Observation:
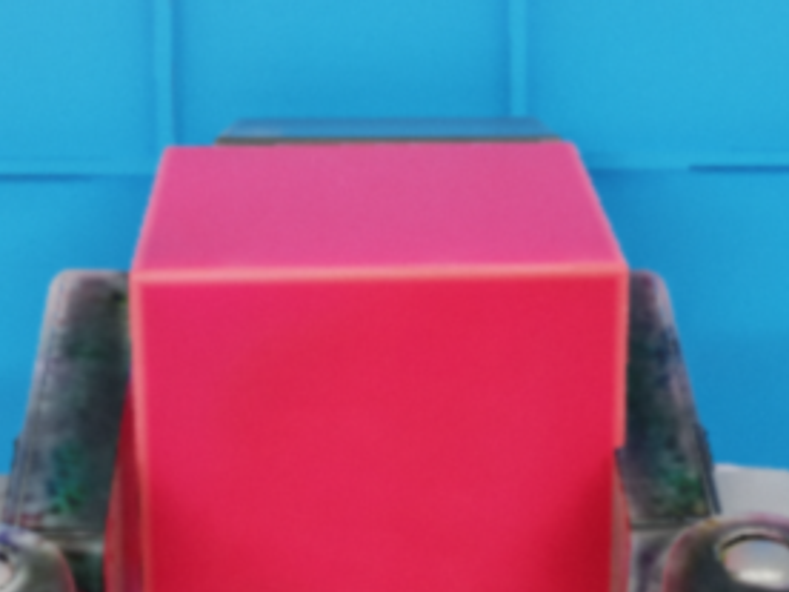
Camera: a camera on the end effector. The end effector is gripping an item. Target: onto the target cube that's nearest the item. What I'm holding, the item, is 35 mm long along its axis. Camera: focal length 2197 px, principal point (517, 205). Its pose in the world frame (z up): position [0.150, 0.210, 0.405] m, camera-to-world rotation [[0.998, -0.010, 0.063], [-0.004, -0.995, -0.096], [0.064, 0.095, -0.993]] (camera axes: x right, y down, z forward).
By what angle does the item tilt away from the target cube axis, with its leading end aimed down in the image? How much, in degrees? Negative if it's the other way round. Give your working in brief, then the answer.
Leading end at (372, 337)
30 mm back along its center line: (381, 473)
If it were straight, that would be at (371, 400)
The difference has a component of 74.5 px down in the image
At about 13.36 px/mm, that's 74.5 / 13.36 = 5.6 mm
Its rear end leans asin(5.6 / 30) = 11° that way, so its leading end points up in the image
Final answer: -11
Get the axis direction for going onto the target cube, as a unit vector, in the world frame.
[0.00, 0.00, -1.00]
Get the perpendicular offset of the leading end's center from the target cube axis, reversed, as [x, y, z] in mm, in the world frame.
[1.7, -1.9, 0.0]
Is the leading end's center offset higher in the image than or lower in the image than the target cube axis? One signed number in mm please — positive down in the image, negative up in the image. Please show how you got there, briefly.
Leading end at (372, 337), target cube at (390, 309)
Gap along the axis ≈ 29.6 mm
Pushed straight on, it lands at (372, 291)
Its miss has a component of 18.4 px up in the image
Scale that way ≈ 9.86 px/mm
Offset = 18.4 / 9.86 = 1.9 mm
Final answer: -1.9
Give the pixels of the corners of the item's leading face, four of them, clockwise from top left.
(162, 145), (575, 140), (568, 517), (176, 526)
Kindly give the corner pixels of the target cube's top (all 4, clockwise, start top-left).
(210, 136), (564, 133), (565, 479), (216, 485)
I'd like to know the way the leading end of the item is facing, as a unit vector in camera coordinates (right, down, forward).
[-0.09, -0.28, 0.96]
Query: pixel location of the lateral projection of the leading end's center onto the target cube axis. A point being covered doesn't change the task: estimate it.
(392, 358)
